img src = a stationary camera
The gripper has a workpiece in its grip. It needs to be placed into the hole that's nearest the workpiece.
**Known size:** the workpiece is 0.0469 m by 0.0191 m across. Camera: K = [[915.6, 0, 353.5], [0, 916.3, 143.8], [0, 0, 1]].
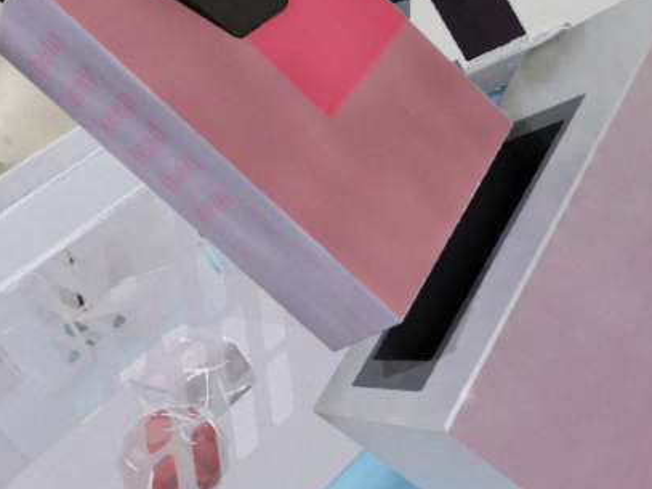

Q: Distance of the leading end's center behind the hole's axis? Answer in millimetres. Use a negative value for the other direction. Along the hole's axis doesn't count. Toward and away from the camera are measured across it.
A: -7
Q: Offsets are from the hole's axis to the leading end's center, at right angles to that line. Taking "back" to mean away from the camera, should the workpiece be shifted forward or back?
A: back
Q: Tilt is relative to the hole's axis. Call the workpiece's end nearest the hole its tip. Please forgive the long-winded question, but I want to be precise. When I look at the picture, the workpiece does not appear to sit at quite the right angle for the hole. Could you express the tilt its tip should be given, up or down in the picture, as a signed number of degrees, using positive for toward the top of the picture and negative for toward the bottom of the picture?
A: +4°
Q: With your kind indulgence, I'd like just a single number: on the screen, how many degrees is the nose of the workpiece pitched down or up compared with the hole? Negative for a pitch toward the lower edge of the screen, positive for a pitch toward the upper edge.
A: -4°
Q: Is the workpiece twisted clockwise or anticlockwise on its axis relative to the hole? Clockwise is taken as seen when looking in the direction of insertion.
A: anticlockwise
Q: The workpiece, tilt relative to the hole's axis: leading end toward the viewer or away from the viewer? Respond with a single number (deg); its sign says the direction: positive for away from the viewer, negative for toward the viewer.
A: -3
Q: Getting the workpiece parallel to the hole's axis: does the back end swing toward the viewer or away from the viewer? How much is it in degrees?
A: toward, 3 deg
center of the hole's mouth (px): (469, 239)
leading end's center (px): (429, 232)
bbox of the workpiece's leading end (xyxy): [333, 122, 515, 354]
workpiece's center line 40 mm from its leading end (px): (250, 64)
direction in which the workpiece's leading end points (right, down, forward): [0.72, 0.68, 0.15]
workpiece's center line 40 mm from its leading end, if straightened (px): (238, 79)
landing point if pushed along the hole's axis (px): (469, 264)
